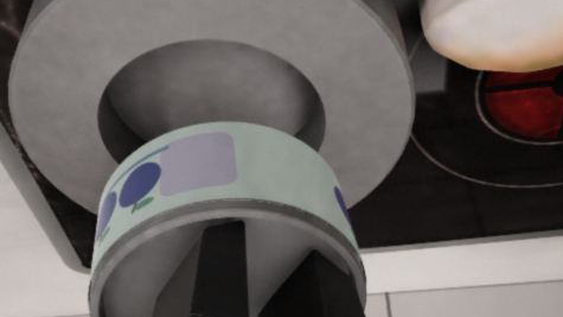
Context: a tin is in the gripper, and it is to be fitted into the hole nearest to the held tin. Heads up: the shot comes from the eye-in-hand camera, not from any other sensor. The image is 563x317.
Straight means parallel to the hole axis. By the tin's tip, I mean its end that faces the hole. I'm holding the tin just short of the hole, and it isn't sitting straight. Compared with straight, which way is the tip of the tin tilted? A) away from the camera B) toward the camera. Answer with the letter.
A

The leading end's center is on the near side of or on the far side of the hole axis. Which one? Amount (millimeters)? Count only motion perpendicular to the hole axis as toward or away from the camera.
Near side, 0.7 mm

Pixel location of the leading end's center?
(222, 222)

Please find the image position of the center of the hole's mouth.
(211, 130)

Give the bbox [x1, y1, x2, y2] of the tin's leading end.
[98, 122, 343, 303]

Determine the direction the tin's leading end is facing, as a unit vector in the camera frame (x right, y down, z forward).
[-0.06, -0.62, 0.78]

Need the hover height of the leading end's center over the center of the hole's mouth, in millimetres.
34.3 mm

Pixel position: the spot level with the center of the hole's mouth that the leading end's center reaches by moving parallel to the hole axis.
(224, 129)

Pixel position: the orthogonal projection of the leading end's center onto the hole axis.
(207, 223)
